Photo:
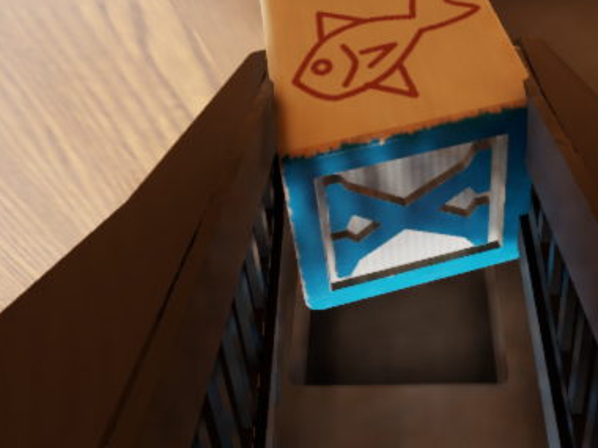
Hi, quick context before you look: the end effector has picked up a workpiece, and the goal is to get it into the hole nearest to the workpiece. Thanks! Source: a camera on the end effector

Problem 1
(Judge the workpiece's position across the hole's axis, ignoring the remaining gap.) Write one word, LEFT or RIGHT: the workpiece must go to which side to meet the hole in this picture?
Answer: LEFT
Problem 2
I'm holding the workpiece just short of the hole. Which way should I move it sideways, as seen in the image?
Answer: Left.
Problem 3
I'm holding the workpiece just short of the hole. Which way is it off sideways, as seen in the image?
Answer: Right.
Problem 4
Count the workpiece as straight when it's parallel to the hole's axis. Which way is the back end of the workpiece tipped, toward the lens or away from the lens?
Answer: Away from the lens
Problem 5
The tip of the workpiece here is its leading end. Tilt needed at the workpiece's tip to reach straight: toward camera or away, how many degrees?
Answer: Away, 5°
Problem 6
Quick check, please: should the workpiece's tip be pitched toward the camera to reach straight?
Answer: No
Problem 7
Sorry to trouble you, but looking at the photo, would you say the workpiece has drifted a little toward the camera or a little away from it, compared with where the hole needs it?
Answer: away
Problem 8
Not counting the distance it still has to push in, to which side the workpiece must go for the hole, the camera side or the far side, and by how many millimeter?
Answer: To the camera side, 2 mm.
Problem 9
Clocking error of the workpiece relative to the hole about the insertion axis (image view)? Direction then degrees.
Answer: CCW 13 deg
